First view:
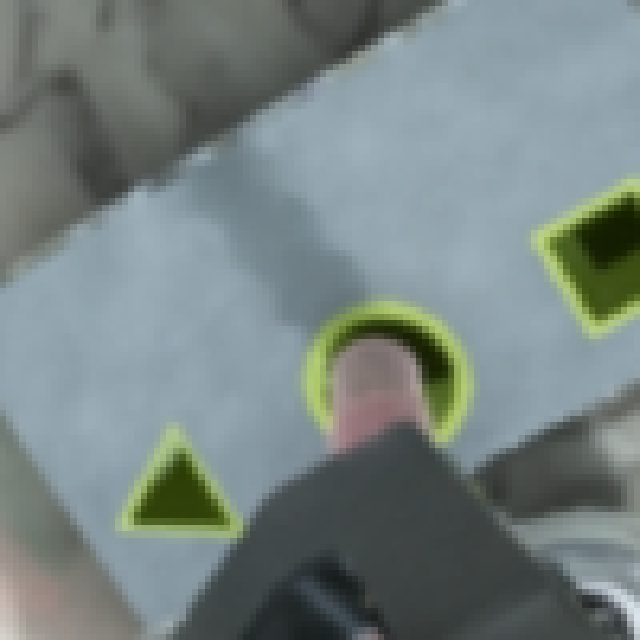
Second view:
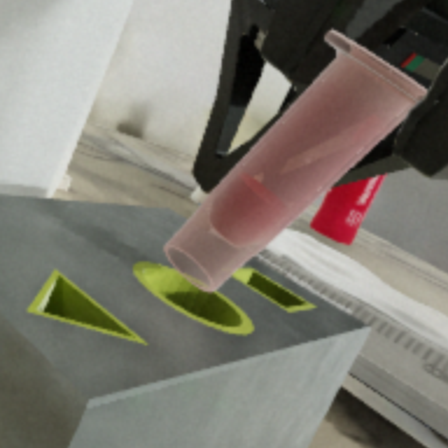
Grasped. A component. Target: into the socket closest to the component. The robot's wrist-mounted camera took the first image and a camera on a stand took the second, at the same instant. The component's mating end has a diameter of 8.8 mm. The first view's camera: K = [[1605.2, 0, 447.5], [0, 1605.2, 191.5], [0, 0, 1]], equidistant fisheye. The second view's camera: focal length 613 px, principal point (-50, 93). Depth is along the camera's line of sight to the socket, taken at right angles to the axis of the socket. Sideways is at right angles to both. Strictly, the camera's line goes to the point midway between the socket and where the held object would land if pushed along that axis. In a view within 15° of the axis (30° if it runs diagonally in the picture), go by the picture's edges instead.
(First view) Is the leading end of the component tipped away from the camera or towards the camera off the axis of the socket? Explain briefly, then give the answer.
Leading end at (374, 375)
10 mm back along its center line: (381, 438)
If it were straight, that would be at (357, 412)
The difference has a component of 15.5 px away from the camera
At about 11.1 px/mm, that's 15.5 / 11.1 = 1.4 mm
Its back end leans asin(1.4 / 10) = 8° that way, so its leading end points towards the camera
Final answer: towards

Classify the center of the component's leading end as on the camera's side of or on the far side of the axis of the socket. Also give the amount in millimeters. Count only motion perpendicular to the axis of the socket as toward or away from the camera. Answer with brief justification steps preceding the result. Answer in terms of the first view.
The first view: leading end at (374, 375), socket at (387, 383)
The second view: leading end at (189, 267), socket at (191, 295)
Let g be the gap along the axis, d the offset away from the first view's camera, and s the offset to the right in the first view
s ≈ -1.3 mm
In the first view it looks -0.3 mm out along the axis: 0.35 g + 0.94 d + 0.01 s = -0.3
In the second view it looks 3.0 mm out along the axis: 0.95 g - 0.29 d + 0.07 s = 3.0
Solving: g = 2.8 mm, d = -1.4 mm
Final answer: camera's side, 1.4 mm

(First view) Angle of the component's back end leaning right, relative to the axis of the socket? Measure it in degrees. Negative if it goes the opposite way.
+15

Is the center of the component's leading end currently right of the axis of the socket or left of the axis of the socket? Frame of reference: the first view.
left
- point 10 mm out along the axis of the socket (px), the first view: (371, 421)
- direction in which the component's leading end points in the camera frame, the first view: [-0.09, -0.43, 0.90]
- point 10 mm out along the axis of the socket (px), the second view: (224, 225)
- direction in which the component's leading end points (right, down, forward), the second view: [-0.53, 0.77, 0.35]
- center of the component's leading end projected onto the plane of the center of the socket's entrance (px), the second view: (180, 286)
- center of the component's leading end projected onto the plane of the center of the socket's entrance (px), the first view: (379, 365)

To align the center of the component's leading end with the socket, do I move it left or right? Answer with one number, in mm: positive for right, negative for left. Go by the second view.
+1.6

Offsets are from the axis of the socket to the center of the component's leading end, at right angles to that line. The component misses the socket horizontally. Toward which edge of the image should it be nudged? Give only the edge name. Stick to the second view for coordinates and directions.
right
